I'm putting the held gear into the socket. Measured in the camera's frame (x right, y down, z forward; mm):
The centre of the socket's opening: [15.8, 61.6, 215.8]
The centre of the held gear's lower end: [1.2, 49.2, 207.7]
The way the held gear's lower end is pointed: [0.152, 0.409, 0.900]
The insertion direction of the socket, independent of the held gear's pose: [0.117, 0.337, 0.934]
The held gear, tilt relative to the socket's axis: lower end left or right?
right
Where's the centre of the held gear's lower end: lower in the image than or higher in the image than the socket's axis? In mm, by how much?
8.9 mm higher
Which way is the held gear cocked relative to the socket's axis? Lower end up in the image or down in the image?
down
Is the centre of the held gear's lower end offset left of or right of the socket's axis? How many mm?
13.2 mm left
